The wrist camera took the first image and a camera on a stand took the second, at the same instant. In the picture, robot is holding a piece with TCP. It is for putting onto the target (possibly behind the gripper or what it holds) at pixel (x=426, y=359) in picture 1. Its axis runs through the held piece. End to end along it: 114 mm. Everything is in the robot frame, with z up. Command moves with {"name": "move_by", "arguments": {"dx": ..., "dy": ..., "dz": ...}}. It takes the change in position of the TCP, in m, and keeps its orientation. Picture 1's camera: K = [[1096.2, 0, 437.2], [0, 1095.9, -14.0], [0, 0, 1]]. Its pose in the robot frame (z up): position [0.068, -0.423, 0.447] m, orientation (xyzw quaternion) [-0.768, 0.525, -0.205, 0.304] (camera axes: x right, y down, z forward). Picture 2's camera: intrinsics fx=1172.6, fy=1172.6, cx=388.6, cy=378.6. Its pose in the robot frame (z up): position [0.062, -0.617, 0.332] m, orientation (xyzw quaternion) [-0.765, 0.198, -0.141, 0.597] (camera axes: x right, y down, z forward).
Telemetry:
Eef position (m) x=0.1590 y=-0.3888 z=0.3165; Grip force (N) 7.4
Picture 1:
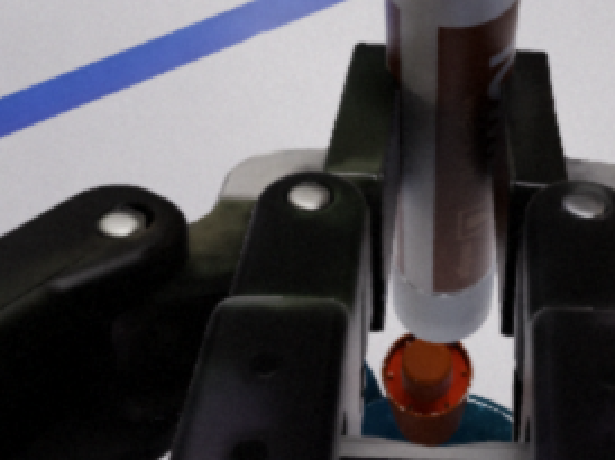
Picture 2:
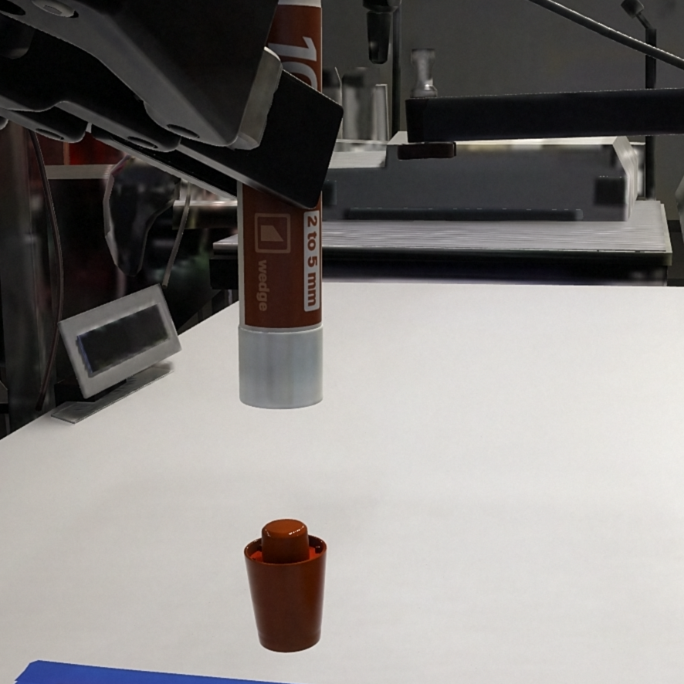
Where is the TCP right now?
x=0.1590 y=-0.3888 z=0.3165
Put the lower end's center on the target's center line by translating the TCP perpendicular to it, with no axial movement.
{"name": "move_by", "arguments": {"dx": 0.0008, "dy": 0.0036, "dz": 0.0000}}
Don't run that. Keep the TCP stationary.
{"name": "move_by", "arguments": {"dx": 0.0000, "dy": 0.0000, "dz": 0.0000}}
